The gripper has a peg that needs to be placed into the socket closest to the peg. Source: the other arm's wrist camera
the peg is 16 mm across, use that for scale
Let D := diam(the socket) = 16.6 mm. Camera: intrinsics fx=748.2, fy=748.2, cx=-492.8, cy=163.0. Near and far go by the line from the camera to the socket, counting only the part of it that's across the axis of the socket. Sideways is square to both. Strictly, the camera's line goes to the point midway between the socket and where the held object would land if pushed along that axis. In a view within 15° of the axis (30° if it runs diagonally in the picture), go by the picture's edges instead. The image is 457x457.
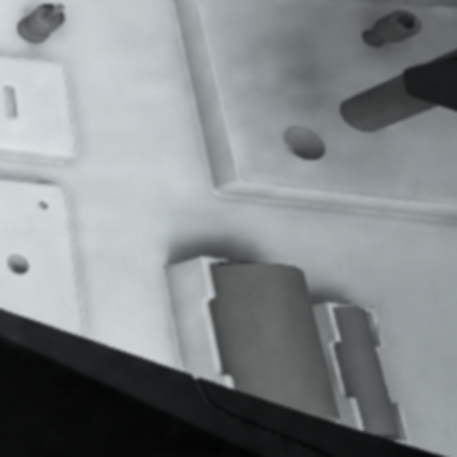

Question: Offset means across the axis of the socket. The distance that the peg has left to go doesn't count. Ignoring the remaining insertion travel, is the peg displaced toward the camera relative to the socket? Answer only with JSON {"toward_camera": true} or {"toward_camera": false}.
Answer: {"toward_camera": false}
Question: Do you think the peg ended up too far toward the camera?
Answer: No
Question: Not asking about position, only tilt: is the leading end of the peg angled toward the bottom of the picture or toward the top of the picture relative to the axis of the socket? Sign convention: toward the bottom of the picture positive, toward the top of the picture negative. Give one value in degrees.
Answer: 0.9
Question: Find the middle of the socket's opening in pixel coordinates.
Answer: (304, 142)
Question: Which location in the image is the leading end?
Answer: (359, 115)
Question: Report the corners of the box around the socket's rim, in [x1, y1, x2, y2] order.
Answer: [283, 125, 325, 159]
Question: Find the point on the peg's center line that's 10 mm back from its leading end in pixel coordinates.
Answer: (384, 104)
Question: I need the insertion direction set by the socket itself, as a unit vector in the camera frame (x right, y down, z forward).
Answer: [0.03, 0.36, 0.93]
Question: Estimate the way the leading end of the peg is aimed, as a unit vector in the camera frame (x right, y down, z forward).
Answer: [0.02, 0.39, 0.92]
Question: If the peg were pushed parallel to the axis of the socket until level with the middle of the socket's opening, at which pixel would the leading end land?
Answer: (304, 138)
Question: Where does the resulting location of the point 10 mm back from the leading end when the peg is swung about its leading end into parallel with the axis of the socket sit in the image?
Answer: (384, 105)
